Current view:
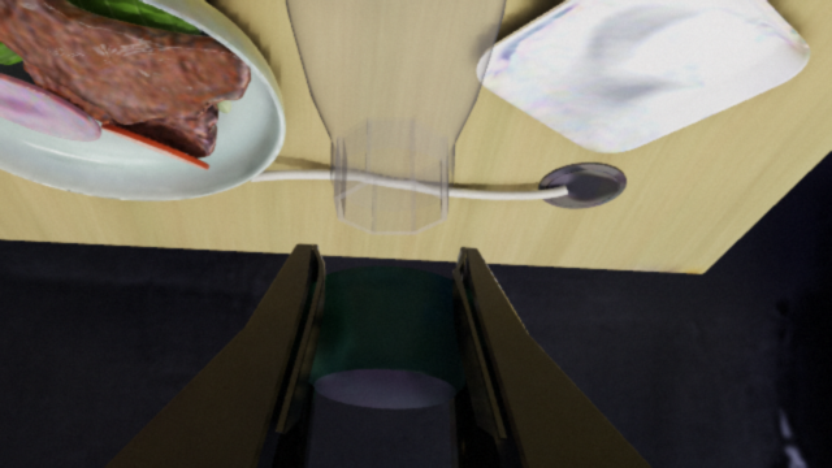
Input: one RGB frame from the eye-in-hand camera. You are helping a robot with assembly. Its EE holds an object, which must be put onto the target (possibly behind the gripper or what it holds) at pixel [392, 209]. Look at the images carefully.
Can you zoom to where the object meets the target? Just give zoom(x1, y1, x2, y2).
zoom(250, 130, 570, 450)
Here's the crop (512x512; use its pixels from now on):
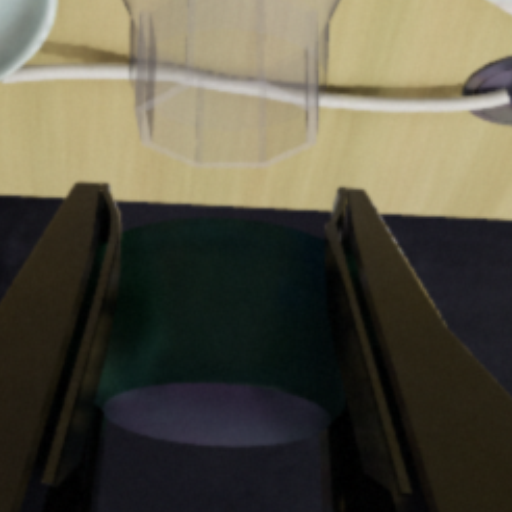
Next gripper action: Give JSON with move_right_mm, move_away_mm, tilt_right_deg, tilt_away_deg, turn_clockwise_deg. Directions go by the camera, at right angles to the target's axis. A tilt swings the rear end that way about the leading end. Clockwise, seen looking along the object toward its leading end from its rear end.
{"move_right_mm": 0.1, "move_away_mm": -3.0, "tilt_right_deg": 2, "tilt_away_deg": 0, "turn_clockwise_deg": 0}
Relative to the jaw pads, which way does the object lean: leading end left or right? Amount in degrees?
right, 1°
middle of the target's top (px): (228, 127)
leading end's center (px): (224, 270)
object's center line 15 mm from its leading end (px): (218, 387)
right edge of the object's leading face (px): (352, 277)
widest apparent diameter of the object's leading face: 256 px
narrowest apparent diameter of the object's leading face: 97 px
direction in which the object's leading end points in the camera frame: [0.04, -0.89, 0.45]
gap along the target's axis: 18.8 mm
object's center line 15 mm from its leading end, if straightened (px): (222, 387)
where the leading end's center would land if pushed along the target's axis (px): (227, 138)
